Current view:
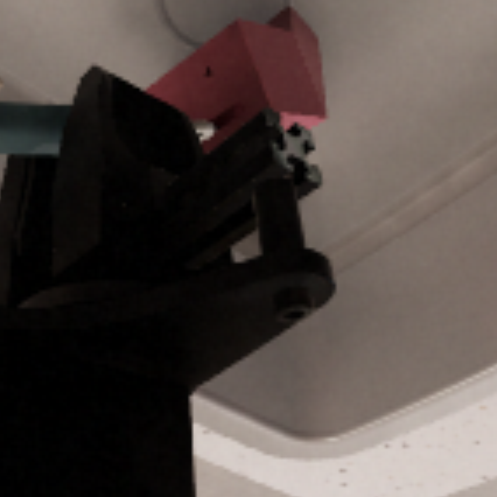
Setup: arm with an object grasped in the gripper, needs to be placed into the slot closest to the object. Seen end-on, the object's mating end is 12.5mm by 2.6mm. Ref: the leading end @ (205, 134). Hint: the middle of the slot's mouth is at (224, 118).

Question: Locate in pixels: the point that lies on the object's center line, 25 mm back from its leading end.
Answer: (132, 131)

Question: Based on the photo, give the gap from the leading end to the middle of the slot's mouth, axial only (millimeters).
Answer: 6.4

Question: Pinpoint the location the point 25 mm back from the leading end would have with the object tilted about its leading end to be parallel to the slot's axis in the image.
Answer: (130, 128)

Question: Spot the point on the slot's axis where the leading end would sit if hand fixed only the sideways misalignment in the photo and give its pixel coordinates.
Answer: (207, 116)

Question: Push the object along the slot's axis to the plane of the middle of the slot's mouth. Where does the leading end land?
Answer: (223, 135)

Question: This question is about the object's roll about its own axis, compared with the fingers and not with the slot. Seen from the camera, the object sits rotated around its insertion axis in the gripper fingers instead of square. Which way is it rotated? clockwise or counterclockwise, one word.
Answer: clockwise

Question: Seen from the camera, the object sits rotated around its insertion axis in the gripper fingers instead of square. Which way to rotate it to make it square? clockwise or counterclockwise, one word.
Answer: counterclockwise

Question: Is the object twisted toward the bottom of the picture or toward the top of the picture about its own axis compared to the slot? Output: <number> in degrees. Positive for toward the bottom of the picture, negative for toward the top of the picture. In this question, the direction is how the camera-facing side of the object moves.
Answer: +5

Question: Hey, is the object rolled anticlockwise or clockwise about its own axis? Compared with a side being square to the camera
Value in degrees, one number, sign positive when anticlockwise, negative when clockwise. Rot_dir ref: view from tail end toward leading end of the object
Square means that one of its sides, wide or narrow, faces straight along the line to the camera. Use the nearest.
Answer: +23
